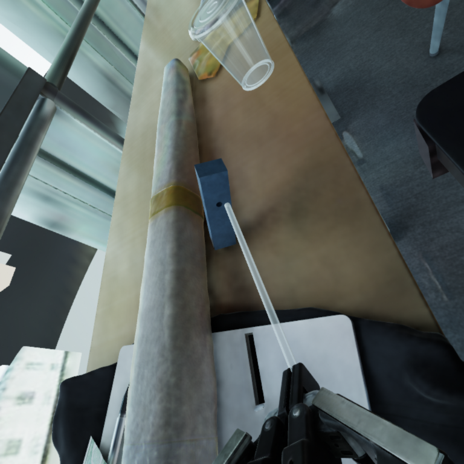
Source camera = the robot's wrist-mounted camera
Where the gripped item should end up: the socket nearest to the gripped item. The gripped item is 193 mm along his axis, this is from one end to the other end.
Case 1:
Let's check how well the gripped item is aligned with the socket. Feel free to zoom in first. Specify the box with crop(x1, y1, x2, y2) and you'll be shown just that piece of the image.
crop(180, 160, 280, 260)
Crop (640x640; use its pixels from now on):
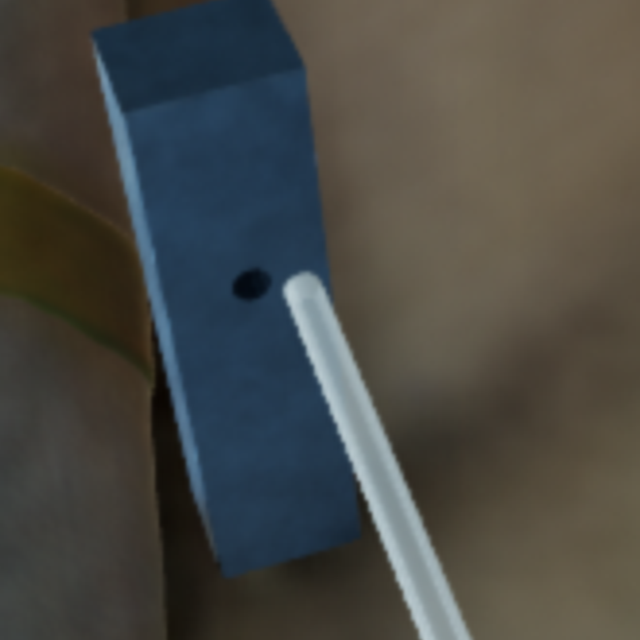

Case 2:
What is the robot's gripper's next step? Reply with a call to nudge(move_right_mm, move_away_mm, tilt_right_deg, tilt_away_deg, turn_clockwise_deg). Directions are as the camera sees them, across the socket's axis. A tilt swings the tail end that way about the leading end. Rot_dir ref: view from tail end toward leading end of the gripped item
nudge(-7.4, 3.6, 1, -1, 0)
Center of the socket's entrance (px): [251, 284]
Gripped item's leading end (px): [302, 287]
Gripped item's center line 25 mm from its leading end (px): [346, 395]
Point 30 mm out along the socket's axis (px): [303, 409]
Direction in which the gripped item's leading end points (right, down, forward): [-0.28, -0.71, 0.65]
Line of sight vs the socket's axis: 43 degrees
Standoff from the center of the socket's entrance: 9.0 mm
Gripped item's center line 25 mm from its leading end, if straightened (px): [349, 393]
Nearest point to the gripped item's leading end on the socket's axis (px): [266, 320]
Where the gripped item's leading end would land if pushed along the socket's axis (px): [287, 251]
